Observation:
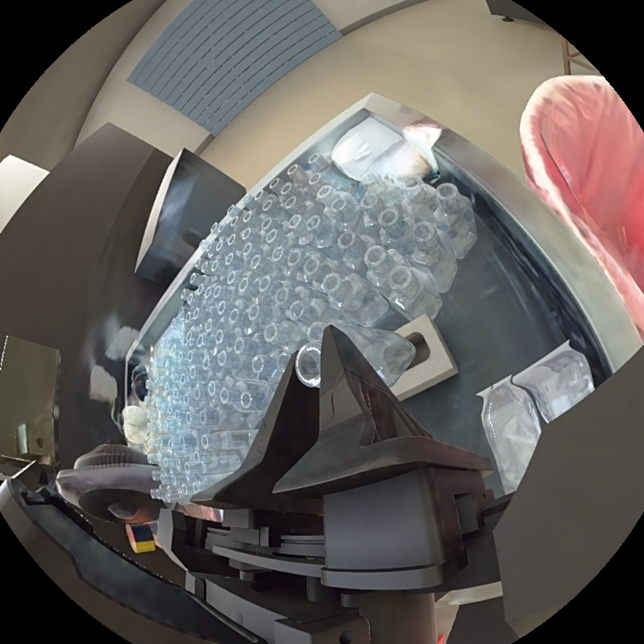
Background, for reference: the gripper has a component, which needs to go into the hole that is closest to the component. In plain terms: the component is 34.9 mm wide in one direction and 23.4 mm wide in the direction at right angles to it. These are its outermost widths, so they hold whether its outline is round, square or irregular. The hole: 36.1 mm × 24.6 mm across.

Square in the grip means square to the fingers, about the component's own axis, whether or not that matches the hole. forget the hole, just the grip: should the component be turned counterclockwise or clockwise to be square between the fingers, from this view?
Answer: clockwise

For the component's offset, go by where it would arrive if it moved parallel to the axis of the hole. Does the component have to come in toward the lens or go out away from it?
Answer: out

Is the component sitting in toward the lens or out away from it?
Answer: in

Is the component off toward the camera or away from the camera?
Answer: toward the camera

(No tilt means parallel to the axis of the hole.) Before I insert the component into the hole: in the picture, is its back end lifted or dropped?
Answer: Dropped

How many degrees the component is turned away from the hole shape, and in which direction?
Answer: 26° counterclockwise

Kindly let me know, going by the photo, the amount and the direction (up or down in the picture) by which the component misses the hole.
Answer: Down, 8.2 mm

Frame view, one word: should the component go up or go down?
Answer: up
